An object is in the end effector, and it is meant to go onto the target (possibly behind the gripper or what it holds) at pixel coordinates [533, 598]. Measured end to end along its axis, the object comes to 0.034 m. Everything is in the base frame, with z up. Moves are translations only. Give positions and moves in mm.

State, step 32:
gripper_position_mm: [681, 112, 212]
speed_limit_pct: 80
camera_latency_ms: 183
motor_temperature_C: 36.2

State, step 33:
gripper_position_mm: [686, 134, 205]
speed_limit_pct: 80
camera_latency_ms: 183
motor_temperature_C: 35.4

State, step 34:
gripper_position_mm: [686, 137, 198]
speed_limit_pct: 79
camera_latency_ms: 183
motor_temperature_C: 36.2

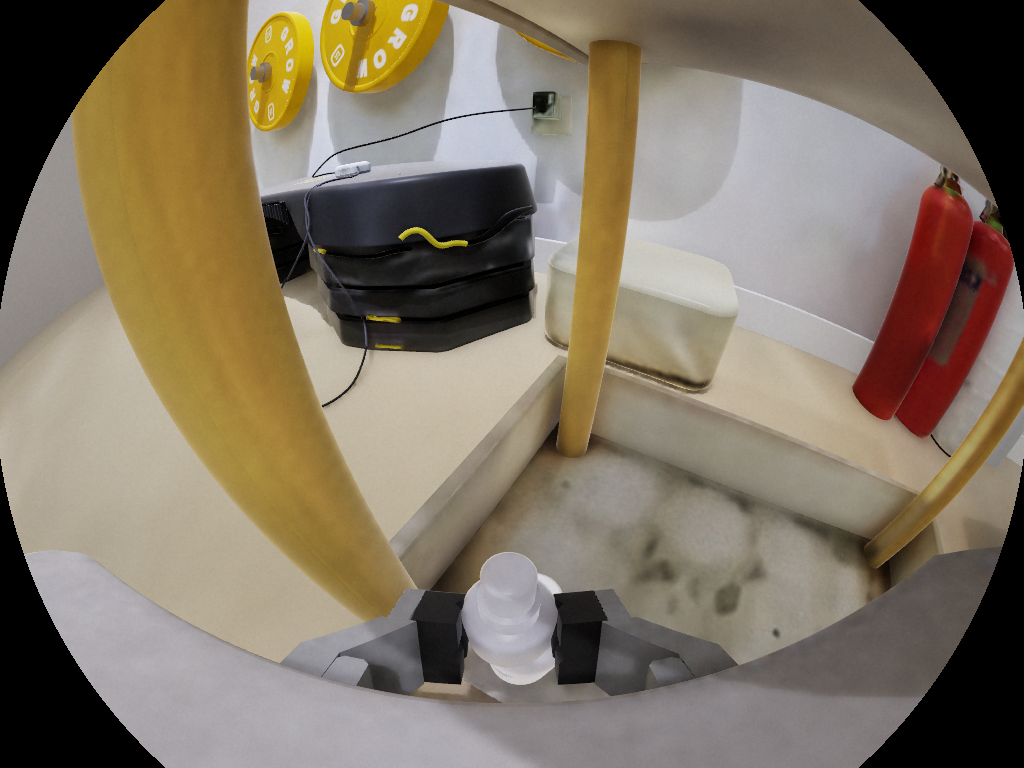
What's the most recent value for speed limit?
79%

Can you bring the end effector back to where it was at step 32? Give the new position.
[681, 112, 212]

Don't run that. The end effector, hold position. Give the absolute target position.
[686, 137, 198]
